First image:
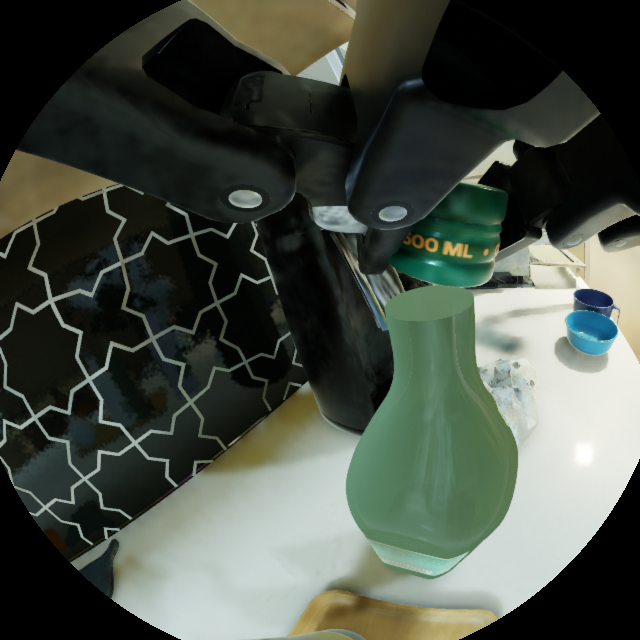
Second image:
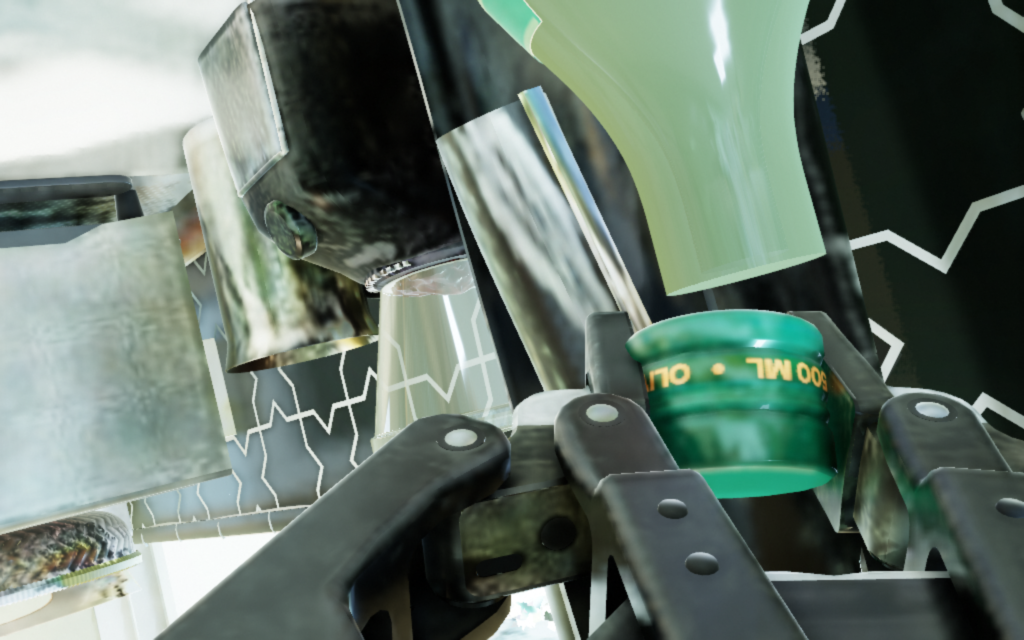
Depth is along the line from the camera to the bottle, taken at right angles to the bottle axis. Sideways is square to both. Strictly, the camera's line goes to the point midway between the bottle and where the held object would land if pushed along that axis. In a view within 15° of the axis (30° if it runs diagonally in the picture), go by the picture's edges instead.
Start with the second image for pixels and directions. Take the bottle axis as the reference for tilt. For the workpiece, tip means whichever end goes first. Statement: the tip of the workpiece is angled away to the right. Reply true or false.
true
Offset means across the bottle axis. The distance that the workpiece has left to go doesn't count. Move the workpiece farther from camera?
No
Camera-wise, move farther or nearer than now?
Nearer
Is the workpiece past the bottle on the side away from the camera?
Yes
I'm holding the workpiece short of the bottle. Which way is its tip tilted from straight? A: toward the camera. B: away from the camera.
B
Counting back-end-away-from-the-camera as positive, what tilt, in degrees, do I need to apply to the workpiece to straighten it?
18 degrees
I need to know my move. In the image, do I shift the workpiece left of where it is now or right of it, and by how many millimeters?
Right of it, 6 mm
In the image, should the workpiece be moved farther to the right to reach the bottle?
Yes
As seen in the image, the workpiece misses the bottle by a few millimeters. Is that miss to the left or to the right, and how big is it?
To the left, 6 mm
